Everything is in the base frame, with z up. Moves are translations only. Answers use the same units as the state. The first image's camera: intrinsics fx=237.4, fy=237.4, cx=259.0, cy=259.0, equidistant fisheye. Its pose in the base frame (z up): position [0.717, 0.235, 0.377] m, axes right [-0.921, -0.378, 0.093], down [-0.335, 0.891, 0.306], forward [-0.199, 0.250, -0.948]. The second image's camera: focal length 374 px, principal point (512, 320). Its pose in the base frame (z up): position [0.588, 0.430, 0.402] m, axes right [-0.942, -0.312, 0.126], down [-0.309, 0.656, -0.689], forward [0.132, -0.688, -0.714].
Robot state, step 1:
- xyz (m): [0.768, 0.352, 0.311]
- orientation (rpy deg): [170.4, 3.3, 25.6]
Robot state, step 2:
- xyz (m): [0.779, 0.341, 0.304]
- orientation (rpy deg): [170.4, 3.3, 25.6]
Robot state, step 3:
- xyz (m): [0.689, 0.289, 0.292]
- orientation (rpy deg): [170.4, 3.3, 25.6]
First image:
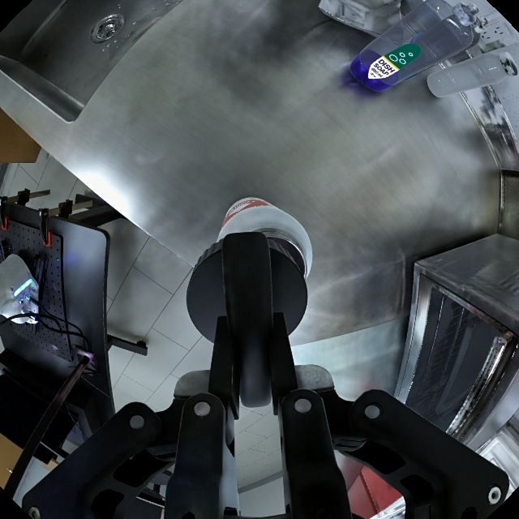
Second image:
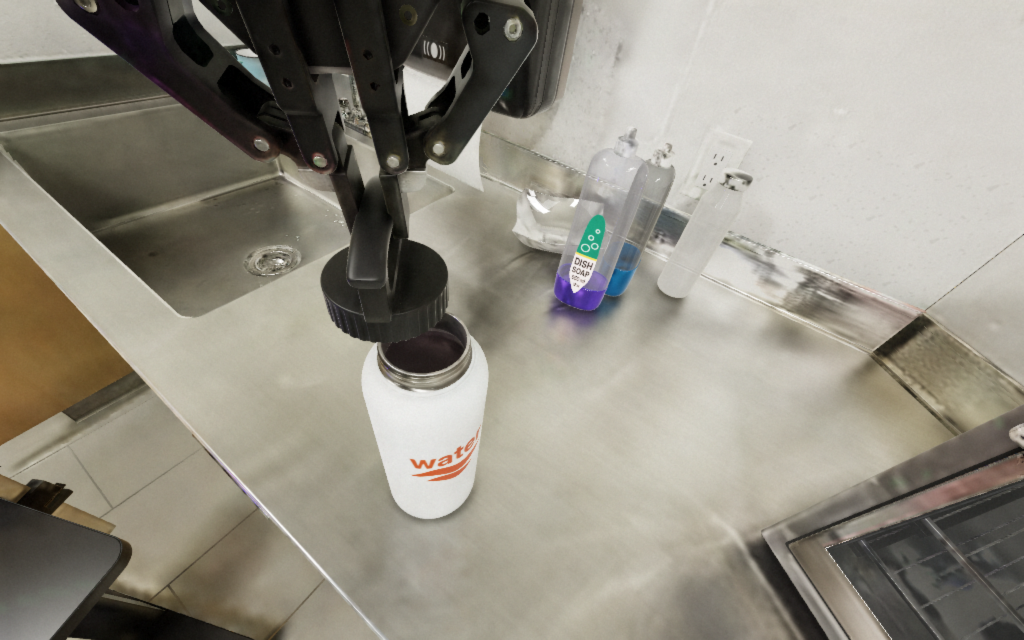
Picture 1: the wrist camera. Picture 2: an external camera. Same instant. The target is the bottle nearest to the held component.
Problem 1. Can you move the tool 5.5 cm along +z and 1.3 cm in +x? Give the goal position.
[0.702, 0.289, 0.347]

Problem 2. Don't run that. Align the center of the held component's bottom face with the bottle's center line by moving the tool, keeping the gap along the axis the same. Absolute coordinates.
[0.670, 0.284, 0.292]

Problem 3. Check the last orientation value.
[170.4, 3.3, 25.6]
